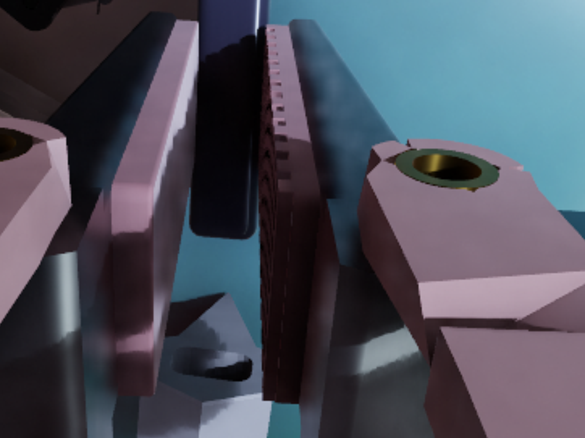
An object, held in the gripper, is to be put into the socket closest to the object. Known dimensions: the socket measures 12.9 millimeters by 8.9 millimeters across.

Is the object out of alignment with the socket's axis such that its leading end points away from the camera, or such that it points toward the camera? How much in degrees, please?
toward, 10°
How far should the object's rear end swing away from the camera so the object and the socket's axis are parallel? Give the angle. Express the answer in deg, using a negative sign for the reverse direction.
-10
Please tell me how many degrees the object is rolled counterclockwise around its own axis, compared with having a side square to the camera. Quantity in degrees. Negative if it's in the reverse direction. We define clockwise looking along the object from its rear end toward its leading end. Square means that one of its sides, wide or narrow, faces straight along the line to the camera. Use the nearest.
-11
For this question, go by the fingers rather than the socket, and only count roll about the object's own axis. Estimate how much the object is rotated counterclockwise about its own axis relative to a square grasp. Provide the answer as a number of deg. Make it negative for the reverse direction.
-11
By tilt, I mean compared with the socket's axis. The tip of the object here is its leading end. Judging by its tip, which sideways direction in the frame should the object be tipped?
Left
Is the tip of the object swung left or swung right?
It's swung right.
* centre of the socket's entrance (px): (211,363)
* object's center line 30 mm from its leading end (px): (233,26)
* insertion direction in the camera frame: [-0.11, 0.93, 0.36]
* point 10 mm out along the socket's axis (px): (218,306)
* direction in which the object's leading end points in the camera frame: [-0.05, 0.98, 0.20]
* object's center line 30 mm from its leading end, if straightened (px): (246,28)
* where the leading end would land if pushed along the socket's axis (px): (209,364)
